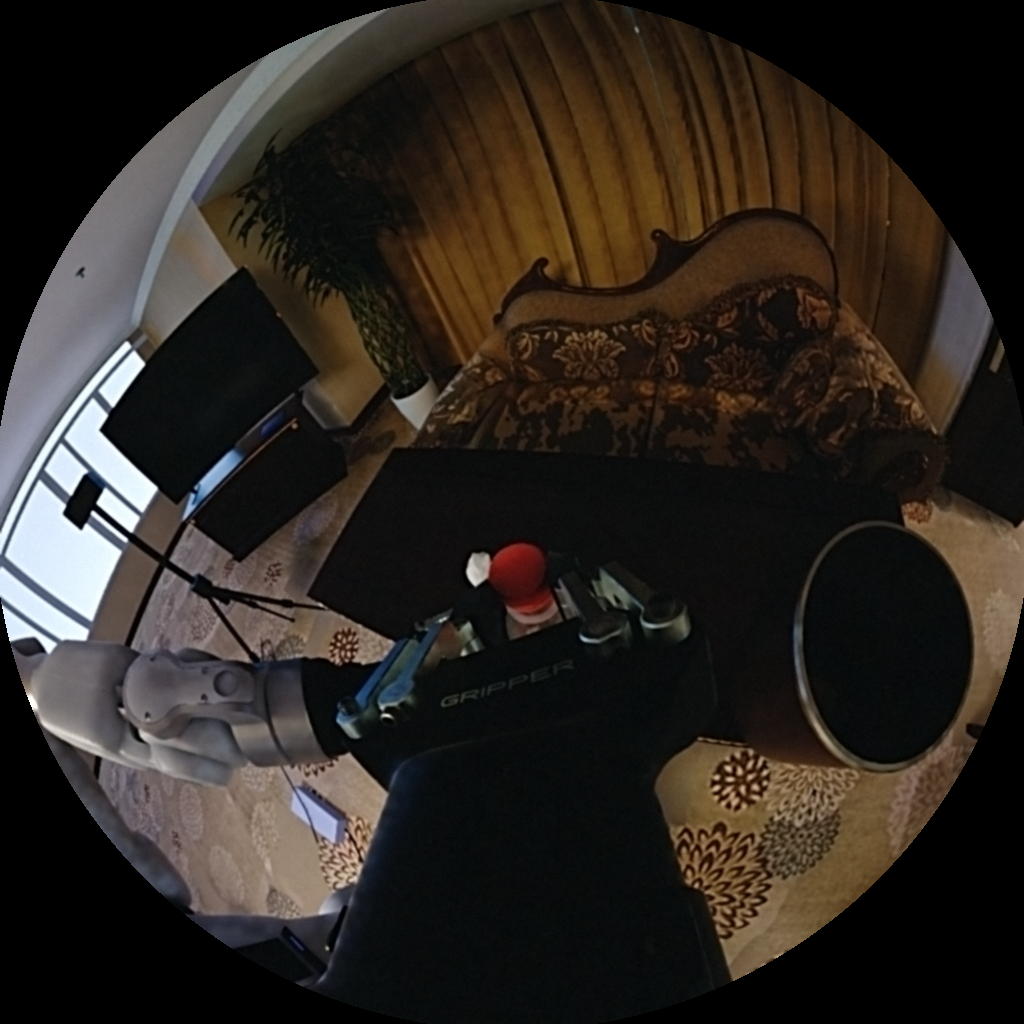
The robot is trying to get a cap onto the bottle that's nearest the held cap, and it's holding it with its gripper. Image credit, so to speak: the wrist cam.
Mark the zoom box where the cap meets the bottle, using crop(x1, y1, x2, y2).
crop(470, 540, 590, 660)
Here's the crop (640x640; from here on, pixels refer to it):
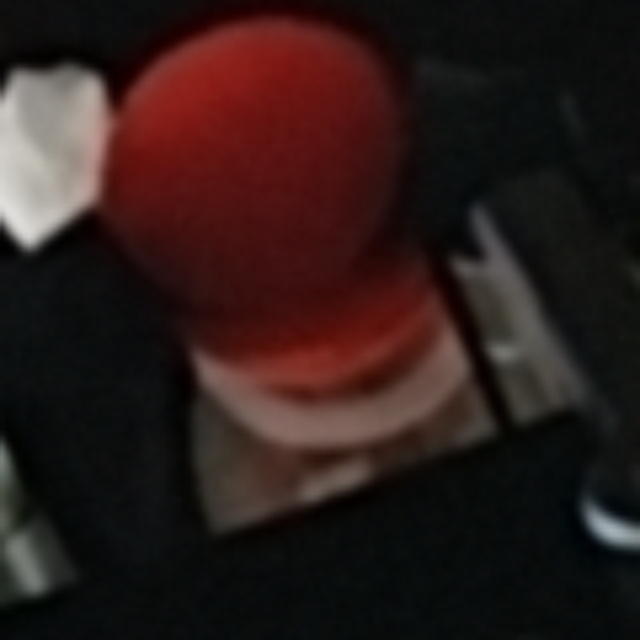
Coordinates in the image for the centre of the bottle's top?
(335, 289)
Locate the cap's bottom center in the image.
(301, 232)
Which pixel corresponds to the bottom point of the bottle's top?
(339, 440)
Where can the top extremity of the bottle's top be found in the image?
(331, 147)
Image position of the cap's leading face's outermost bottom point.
(306, 384)
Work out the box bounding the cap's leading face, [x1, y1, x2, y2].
[148, 88, 459, 384]
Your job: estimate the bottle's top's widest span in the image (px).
320
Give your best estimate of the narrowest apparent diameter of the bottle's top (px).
281
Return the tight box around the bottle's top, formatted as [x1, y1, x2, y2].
[184, 147, 492, 440]
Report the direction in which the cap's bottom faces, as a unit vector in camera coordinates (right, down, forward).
[0.29, 0.53, 0.80]
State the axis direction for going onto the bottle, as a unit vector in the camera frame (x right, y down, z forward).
[0.32, 0.57, 0.76]
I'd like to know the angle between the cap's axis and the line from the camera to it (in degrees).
26
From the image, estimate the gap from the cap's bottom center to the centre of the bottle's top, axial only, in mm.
13
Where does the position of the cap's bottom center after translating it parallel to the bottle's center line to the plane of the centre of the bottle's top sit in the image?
(338, 284)
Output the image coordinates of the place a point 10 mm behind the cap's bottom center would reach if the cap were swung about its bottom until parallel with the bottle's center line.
(270, 188)
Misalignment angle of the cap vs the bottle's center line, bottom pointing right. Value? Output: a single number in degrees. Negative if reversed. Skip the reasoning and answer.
-2
